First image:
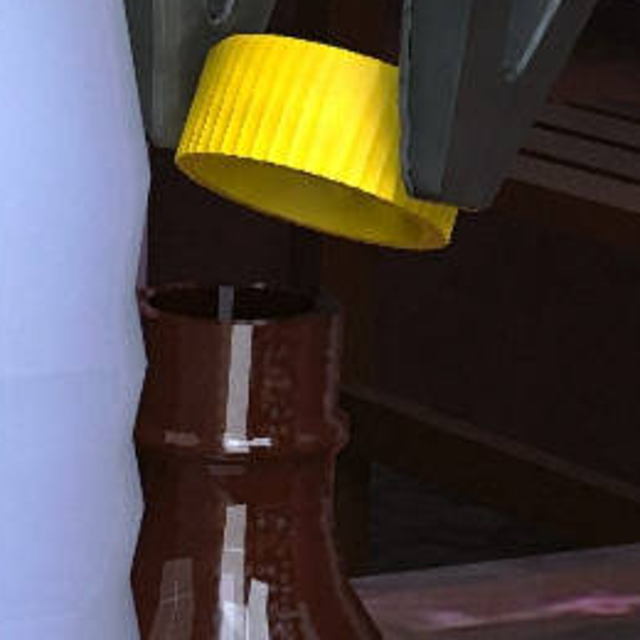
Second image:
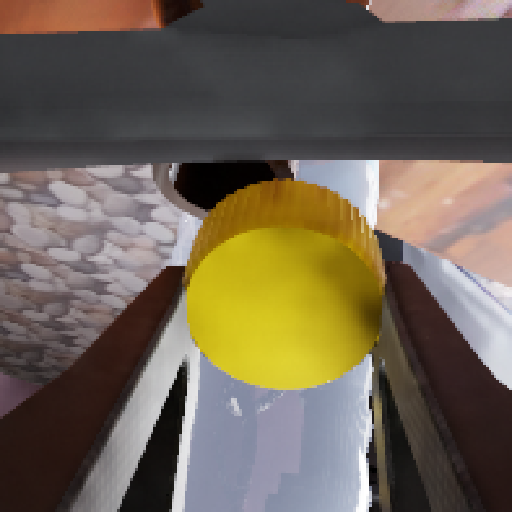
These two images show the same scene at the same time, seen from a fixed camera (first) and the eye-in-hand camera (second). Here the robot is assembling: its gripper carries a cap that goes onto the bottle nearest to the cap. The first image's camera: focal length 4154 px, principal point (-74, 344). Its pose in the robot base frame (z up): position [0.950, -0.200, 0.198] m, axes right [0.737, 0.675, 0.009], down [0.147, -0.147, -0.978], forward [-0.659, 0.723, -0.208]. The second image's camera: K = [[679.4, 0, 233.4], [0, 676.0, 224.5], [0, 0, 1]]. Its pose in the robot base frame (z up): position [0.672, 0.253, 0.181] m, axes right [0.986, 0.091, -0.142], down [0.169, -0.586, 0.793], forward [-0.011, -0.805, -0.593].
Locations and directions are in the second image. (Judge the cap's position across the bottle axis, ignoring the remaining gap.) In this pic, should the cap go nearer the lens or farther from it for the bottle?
Nearer
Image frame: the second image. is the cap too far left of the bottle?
no
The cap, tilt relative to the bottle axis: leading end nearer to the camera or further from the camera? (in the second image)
further
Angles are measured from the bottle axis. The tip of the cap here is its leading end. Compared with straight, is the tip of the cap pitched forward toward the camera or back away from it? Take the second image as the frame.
The tip is pitched back away from the camera.
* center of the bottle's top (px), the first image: (231, 302)
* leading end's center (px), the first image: (310, 201)
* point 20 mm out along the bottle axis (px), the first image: (235, 127)
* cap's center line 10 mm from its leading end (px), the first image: (337, 116)
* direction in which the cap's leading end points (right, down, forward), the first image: [-0.30, 0.94, -0.13]
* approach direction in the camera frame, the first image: [-0.01, 0.98, 0.21]
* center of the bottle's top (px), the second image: (223, 181)
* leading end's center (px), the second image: (285, 265)
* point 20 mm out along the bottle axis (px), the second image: (203, 277)
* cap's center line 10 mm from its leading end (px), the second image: (283, 298)
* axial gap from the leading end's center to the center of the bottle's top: 13.5 mm
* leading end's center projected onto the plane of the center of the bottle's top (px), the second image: (292, 202)
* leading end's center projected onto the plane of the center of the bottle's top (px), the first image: (307, 322)
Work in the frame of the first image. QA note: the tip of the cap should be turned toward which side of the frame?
Right
